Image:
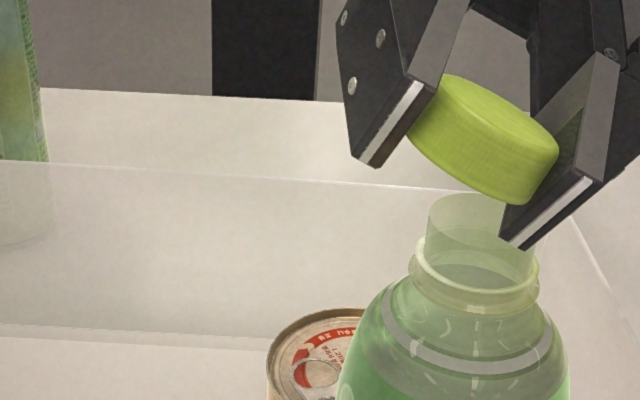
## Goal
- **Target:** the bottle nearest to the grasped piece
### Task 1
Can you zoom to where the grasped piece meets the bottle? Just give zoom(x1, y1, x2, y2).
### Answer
zoom(270, 30, 640, 400)
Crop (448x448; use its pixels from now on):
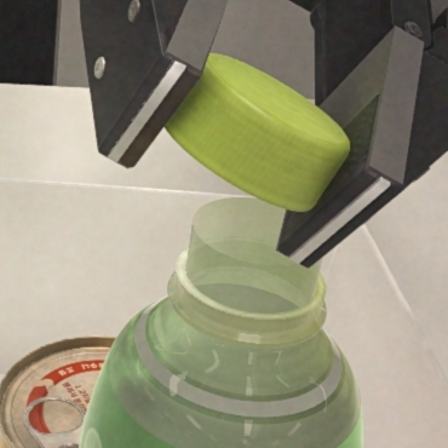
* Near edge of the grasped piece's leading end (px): [235, 187]
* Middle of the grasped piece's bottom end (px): [236, 157]
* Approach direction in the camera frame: [-0.06, 0.87, 0.49]
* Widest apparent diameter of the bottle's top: 134 px
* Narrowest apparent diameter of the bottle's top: 65 px

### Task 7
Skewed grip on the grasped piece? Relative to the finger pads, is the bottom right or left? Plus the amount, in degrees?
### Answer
0°
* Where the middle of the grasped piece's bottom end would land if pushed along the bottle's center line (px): [218, 263]

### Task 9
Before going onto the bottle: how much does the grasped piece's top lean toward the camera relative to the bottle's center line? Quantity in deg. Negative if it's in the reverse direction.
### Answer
-9

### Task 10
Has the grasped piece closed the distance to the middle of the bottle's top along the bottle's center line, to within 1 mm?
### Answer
No

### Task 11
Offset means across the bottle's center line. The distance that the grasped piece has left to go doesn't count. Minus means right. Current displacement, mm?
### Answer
6.0 mm
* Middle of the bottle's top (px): [258, 229]

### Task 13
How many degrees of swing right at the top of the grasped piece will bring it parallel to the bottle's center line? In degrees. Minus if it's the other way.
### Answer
-23

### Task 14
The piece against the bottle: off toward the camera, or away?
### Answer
toward the camera

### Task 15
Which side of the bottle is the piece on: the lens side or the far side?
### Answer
the lens side
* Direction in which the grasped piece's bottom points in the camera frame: [-0.46, 0.79, 0.40]
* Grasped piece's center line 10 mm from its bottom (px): [269, 108]
